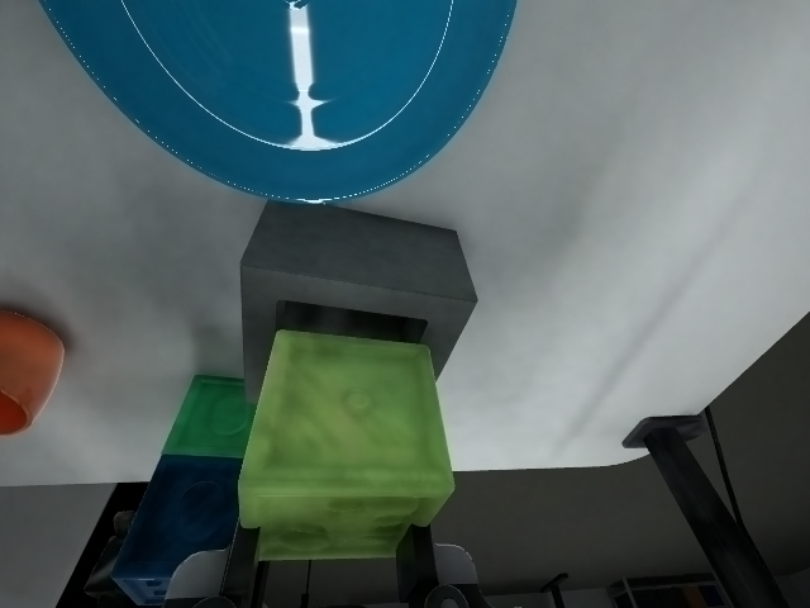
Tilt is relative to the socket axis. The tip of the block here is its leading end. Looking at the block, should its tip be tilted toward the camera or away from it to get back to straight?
toward

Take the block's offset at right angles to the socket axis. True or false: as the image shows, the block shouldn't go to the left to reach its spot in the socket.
False

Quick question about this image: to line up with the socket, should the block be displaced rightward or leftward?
It should be displaced leftward.

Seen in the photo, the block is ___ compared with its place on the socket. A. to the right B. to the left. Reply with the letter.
A

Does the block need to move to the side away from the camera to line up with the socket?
No
